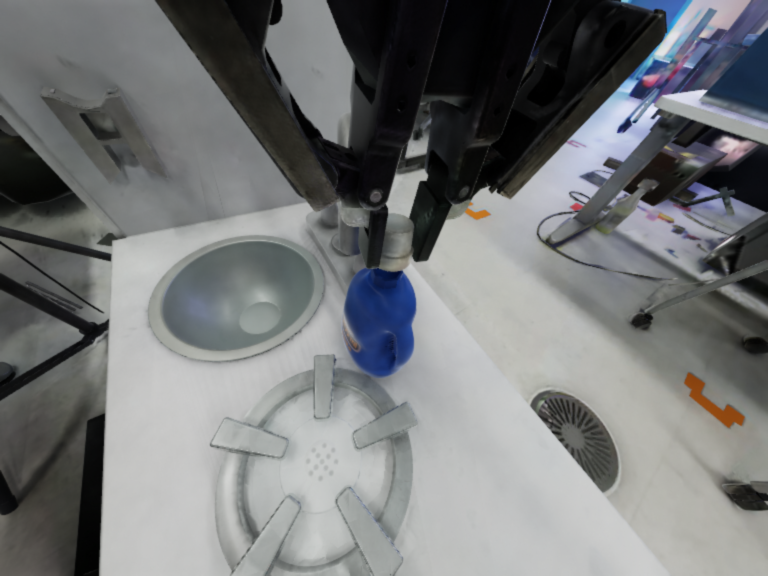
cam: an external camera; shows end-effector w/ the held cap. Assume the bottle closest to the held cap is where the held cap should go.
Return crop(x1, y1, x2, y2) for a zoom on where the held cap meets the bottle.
crop(330, 190, 430, 290)
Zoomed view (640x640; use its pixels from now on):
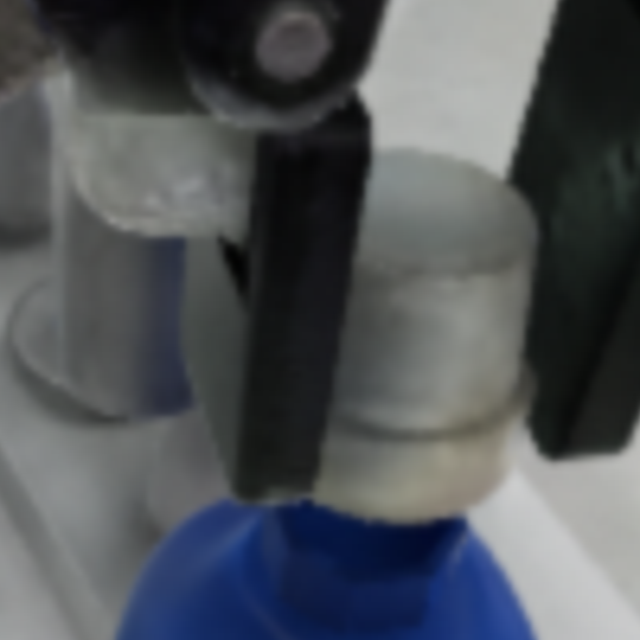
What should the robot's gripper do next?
Swing the held cap's rear end 4° to the near side, pivoting on its lower end. Then push it straight on.
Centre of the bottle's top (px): (368, 506)
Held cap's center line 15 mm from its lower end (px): (409, 296)
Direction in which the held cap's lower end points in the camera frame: [-0.13, 0.67, 0.73]
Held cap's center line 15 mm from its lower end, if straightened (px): (410, 305)
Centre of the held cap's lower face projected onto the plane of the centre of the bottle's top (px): (366, 510)
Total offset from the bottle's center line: 0.6 mm
